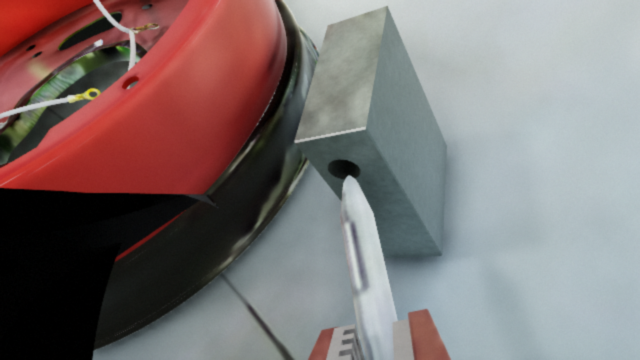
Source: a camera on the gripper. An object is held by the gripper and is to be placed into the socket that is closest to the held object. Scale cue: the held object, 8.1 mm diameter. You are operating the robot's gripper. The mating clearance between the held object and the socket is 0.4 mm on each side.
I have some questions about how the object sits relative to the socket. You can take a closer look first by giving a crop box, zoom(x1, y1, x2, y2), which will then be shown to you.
zoom(260, 110, 400, 250)
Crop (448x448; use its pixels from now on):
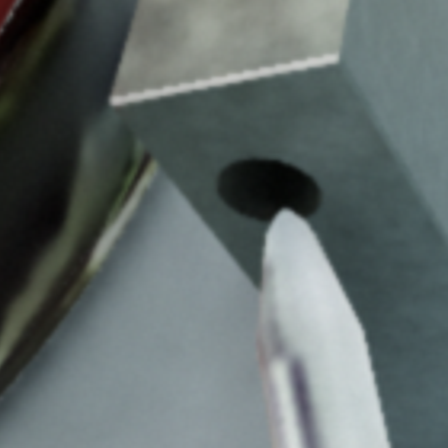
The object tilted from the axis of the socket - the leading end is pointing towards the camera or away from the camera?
Away
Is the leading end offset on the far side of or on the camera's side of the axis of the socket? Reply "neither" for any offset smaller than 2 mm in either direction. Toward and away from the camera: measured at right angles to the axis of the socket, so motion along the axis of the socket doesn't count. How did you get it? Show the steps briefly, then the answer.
Leading end at [284, 213], socket at [268, 191]
Gap along the axis ≈ 2.0 mm
Pushed straight in, it lands at [288, 193]
Its miss has a component of 2.1 px towards the camera
Scale that way ≈ 6.97 px/mm
Offset = 2.1 / 6.97 = 0.3 mm
Answer: neither
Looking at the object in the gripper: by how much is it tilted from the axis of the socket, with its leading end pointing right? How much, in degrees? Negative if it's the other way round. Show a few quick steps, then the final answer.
Leading end at [284, 213]
10 mm back along its center line: [302, 307]
If it were straight, that would be at [265, 316]
The difference has a component of 35.1 px right
At about 12.86 px/mm, that's 35.1 / 12.86 = 2.7 mm
Its rear end leans asin(2.7 / 10) = 16° that way, so its leading end points left
Answer: -16
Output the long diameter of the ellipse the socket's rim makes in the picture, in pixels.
109 px
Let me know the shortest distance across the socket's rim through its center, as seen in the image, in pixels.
62 px
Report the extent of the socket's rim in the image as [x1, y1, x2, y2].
[215, 158, 321, 222]
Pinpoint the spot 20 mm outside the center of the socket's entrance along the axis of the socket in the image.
[226, 403]
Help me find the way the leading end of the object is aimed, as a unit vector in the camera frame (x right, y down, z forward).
[-0.10, -0.73, 0.67]
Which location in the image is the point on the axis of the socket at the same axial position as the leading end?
[264, 211]
